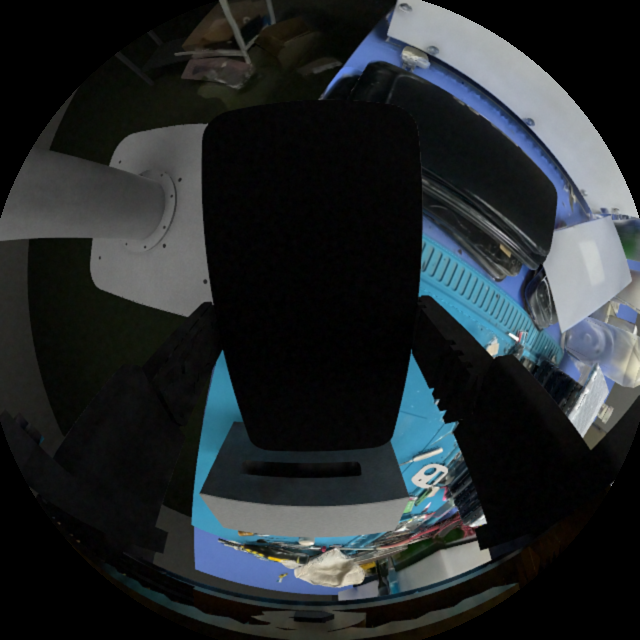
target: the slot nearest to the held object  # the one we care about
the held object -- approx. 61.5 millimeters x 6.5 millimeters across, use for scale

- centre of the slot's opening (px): (299, 470)
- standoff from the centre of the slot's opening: 26.1 mm
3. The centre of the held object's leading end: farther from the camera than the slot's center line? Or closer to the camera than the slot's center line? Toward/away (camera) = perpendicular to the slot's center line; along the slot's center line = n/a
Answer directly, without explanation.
closer
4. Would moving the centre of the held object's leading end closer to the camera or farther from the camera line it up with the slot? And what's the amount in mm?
farther, 8.4 mm
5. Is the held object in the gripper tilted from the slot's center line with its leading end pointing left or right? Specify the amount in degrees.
0°
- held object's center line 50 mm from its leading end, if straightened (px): (316, 343)
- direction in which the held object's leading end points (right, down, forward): [0.03, 0.93, 0.37]
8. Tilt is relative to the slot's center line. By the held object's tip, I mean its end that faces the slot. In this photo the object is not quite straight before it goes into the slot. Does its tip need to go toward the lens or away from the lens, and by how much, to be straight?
Toward the lens, 7°
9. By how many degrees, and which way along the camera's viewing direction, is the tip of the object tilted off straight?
7° away from the camera
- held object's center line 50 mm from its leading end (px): (317, 351)
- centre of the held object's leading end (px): (321, 447)
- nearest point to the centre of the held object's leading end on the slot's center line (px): (294, 437)
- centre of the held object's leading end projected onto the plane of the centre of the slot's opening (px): (323, 480)
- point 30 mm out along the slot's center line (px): (293, 431)
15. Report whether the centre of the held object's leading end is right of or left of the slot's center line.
right
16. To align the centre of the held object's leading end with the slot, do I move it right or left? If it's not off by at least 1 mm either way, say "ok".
left
